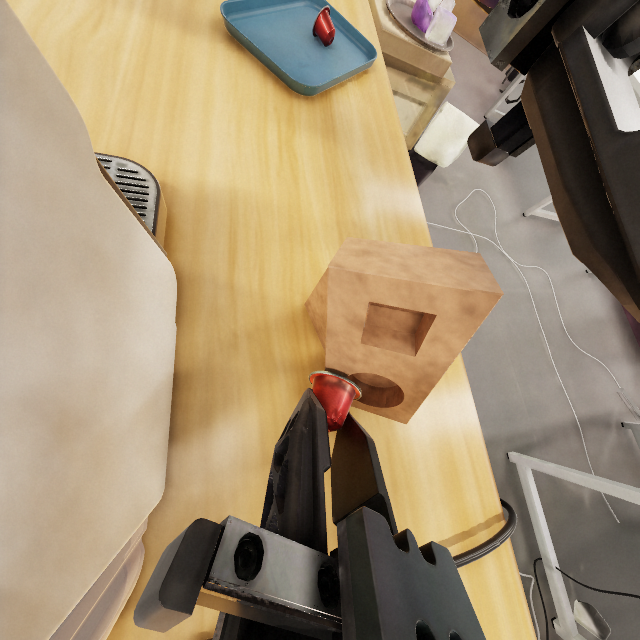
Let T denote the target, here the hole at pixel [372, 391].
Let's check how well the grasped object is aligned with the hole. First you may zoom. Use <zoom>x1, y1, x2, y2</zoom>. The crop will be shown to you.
<zoom>230, 250, 440, 460</zoom>
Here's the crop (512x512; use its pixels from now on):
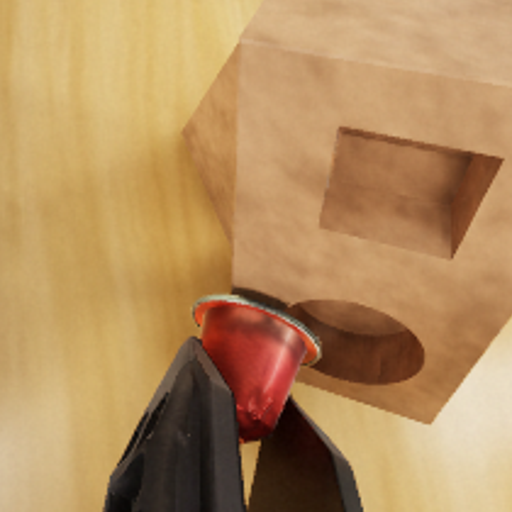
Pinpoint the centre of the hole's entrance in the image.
(346,344)
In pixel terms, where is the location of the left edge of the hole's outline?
(276,323)
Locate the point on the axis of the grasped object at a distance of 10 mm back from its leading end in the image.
(244,364)
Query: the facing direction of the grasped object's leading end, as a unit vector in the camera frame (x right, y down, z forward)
[0.33, -0.72, 0.61]
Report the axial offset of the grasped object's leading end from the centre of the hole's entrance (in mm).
3.7
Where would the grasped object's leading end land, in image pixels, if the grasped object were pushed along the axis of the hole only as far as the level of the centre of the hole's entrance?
(258,318)
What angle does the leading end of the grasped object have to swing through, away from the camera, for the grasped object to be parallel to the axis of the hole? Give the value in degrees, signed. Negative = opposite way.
7
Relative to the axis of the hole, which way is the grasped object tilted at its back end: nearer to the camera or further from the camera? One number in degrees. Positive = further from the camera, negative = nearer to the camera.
7
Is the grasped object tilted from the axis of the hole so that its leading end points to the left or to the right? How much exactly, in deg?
0 degrees
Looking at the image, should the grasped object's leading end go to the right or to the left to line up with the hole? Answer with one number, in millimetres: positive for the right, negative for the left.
24.5
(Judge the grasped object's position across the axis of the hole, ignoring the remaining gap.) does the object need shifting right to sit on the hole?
yes
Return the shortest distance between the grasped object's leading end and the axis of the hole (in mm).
24.5
